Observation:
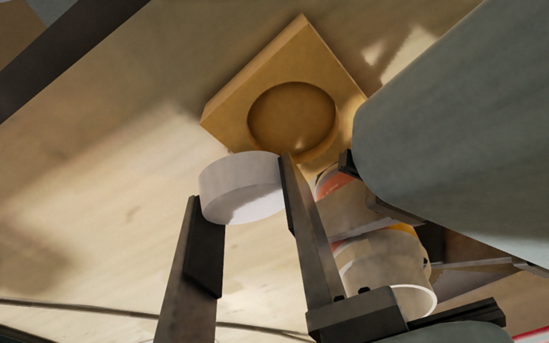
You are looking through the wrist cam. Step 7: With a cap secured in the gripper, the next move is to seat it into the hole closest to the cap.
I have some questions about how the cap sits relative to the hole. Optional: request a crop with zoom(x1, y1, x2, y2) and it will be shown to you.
zoom(120, 0, 410, 290)
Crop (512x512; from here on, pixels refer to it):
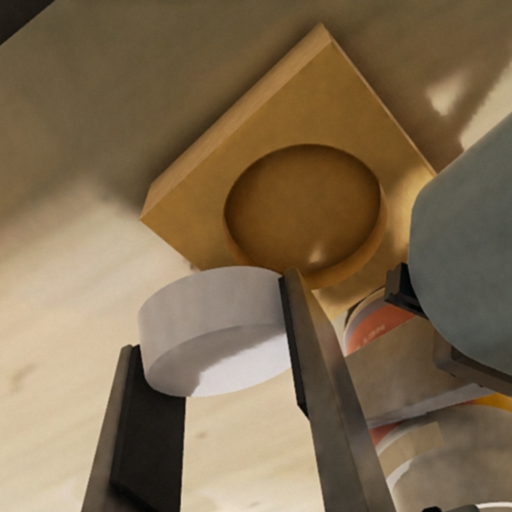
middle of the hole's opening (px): [305, 224]
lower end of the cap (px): [216, 311]
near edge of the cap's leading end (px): [217, 268]
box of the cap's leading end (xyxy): [136, 266, 292, 348]
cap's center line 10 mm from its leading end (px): [222, 337]
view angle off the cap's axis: 62 degrees
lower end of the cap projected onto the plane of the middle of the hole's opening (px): [218, 284]
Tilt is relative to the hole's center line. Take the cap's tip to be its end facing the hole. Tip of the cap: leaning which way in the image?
Left
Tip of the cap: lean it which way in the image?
Right
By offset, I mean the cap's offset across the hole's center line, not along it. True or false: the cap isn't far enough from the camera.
False
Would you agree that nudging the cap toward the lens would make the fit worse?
No
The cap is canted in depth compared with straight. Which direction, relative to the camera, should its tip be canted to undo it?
Away from the camera
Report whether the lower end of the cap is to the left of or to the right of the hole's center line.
left
